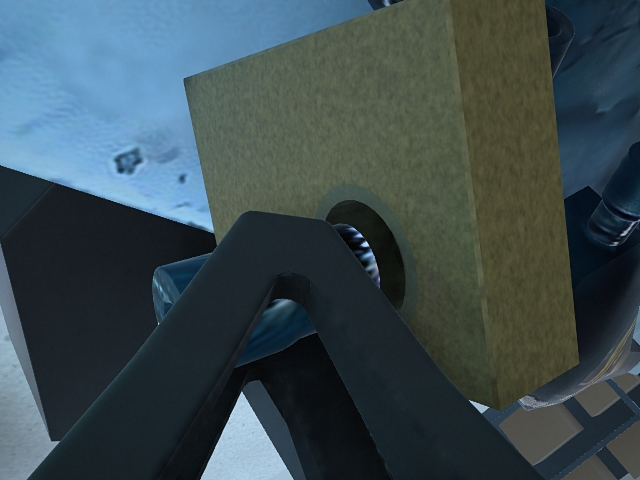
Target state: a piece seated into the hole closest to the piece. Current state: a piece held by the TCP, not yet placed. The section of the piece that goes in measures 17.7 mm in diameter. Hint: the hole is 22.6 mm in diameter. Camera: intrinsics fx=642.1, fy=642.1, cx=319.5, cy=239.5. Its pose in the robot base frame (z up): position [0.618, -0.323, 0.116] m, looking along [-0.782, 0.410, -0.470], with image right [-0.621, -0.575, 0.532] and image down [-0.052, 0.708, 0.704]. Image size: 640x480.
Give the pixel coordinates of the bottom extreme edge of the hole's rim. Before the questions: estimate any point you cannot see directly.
(382,325)

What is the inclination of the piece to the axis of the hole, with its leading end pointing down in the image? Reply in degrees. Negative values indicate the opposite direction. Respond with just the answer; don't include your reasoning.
1

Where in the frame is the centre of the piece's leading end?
(352,268)

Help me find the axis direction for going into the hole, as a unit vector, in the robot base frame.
[-0.91, -0.42, 0.00]

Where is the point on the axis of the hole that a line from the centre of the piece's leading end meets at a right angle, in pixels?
(351,266)

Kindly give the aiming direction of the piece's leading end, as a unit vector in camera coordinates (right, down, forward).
[0.84, -0.23, 0.49]

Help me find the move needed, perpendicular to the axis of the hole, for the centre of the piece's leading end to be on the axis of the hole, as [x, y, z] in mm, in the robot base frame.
[0.2, -0.4, -0.3]

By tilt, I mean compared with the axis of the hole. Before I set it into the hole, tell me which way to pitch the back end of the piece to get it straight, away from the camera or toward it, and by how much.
Toward the camera by 3°

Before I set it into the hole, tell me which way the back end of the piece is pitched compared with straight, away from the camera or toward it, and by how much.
Away from the camera by 3°

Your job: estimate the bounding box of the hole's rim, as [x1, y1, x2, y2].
[322, 200, 405, 325]

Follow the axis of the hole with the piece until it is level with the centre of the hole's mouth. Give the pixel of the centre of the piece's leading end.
(360,265)

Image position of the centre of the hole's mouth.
(360,263)

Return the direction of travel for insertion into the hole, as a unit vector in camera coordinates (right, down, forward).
[0.80, -0.25, 0.54]
